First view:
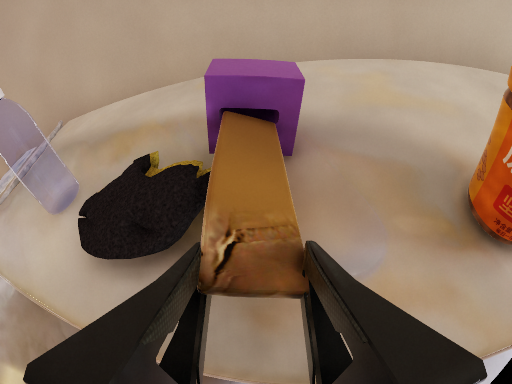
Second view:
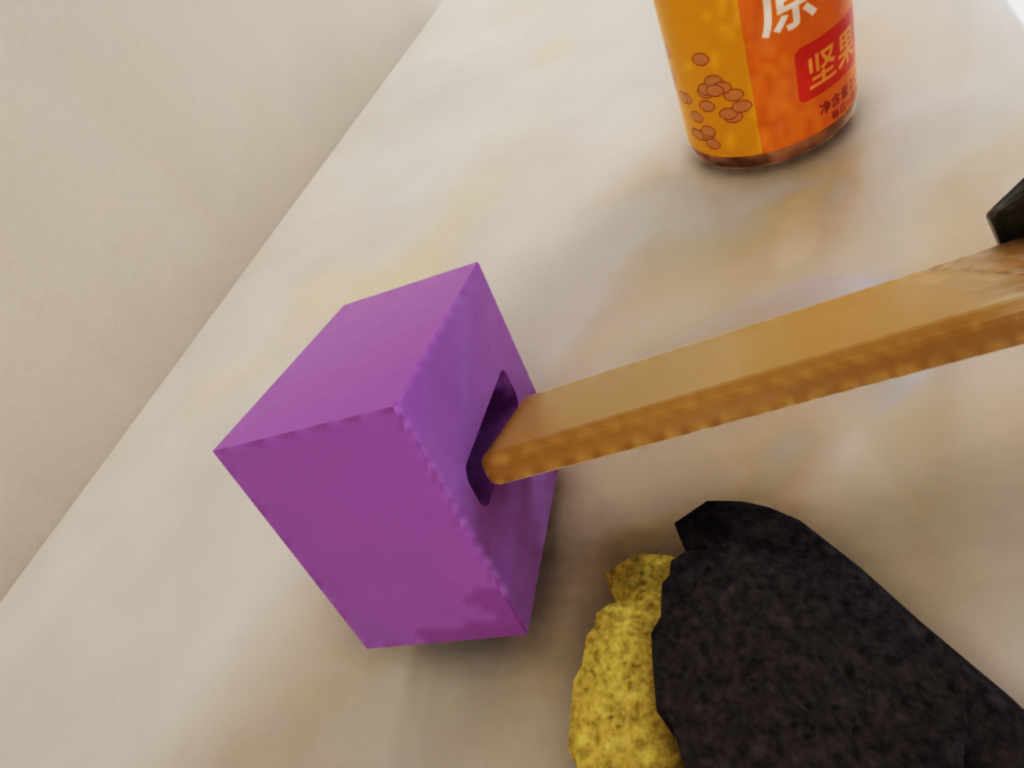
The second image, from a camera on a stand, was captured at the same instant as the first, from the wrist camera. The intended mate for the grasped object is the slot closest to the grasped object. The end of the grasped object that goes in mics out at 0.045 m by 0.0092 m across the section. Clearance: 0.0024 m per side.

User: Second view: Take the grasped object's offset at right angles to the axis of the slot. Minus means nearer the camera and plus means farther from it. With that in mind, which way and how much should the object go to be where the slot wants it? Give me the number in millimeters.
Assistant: -1.7 mm
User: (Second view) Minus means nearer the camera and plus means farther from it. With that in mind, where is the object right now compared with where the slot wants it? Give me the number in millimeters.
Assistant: +1.7 mm
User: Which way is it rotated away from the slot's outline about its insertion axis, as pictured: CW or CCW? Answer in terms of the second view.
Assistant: CW
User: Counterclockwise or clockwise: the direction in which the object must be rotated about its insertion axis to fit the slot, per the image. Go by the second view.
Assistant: counterclockwise
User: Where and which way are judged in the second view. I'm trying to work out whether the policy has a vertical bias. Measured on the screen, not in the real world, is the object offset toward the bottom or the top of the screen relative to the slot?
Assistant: Bottom
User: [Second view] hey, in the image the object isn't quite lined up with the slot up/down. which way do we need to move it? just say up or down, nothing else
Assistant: up
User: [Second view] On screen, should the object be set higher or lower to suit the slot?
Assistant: higher
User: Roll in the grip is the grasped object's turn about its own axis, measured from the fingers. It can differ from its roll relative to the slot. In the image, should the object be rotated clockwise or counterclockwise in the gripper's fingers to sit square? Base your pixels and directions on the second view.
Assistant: counterclockwise
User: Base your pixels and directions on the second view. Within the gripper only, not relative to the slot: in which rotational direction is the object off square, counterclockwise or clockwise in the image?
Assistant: Clockwise
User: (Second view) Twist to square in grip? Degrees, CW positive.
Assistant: -17.4°
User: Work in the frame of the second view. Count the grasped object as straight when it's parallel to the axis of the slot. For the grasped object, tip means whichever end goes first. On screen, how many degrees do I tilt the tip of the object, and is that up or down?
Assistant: 4.3°, up
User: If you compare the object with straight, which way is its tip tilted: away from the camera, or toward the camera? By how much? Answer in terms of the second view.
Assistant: Away from the camera, 1.6 degrees
